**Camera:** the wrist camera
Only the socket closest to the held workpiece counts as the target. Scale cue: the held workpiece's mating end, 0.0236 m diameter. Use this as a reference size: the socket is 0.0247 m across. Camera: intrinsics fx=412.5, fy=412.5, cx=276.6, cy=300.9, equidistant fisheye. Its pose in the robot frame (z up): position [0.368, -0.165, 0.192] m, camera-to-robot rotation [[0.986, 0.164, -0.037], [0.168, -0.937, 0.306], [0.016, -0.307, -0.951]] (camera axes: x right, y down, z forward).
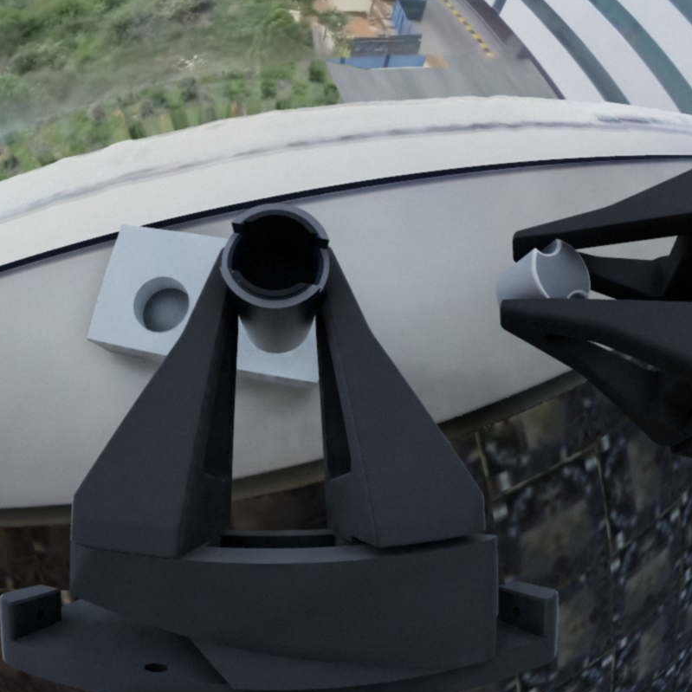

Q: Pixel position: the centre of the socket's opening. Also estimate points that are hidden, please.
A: (275, 323)
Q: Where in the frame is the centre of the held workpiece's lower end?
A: (277, 319)
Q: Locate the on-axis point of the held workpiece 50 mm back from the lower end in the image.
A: (275, 270)
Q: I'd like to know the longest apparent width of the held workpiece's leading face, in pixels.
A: 68 px
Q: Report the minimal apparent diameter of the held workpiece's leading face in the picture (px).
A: 66 px
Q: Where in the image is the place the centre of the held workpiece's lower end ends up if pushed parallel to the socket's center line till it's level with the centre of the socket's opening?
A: (276, 335)
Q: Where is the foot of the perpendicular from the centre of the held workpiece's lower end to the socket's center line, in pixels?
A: (276, 306)
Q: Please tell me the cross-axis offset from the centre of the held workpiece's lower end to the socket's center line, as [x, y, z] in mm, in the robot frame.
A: [-1.1, 5.0, 0.0]
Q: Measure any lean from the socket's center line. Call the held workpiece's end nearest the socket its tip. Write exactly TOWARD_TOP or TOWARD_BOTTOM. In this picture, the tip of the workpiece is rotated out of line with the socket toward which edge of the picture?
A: TOWARD_TOP
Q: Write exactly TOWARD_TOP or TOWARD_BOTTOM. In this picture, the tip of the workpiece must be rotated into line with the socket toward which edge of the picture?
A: TOWARD_BOTTOM
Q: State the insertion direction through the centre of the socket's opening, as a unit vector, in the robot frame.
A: [0.00, 0.00, -1.00]
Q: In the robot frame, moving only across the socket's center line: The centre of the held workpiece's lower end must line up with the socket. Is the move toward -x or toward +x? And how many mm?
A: -x, 1 mm
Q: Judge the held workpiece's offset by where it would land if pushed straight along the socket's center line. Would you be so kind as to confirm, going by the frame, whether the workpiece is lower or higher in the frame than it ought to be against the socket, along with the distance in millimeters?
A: Lower, 5 mm
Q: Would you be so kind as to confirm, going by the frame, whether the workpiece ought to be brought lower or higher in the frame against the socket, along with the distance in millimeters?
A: Higher, 5 mm
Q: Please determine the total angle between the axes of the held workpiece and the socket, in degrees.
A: 3 deg
